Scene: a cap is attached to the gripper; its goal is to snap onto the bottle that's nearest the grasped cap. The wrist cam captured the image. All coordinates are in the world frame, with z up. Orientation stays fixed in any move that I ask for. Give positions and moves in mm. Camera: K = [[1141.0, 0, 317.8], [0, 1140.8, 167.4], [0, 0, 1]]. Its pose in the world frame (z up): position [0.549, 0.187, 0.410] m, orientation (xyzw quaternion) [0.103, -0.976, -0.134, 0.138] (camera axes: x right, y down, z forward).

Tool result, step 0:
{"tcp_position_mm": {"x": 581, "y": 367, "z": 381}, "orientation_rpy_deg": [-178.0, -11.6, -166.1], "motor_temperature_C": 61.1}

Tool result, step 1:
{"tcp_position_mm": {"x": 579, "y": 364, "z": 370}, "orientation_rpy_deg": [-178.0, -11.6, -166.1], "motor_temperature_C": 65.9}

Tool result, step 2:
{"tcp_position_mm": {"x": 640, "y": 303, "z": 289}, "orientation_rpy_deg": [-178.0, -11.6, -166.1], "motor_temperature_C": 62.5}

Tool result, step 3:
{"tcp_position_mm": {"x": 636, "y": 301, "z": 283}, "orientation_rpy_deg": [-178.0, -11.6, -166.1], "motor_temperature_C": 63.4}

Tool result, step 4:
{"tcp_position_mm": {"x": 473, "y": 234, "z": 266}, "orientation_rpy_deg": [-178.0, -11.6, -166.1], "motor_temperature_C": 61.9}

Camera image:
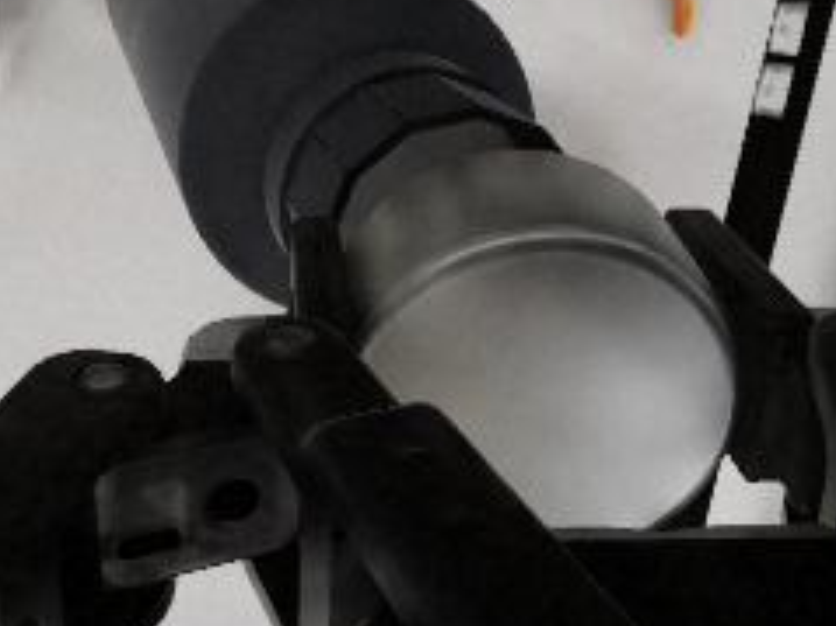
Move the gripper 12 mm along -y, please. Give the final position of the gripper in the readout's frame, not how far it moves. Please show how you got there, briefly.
Now at {"x": 473, "y": 234, "z": 266}
Move by {"x": 0, "y": -12, "z": 0}
x: 473 + 0 = 473
y: 234 - 12 = 222
z: 266 + 0 = 266
So: {"x": 473, "y": 222, "z": 266}
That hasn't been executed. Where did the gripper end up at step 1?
{"x": 579, "y": 364, "z": 370}
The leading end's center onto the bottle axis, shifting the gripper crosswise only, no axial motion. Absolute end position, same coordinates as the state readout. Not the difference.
{"x": 475, "y": 231, "z": 266}
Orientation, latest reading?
[-178.0, -11.6, -166.1]
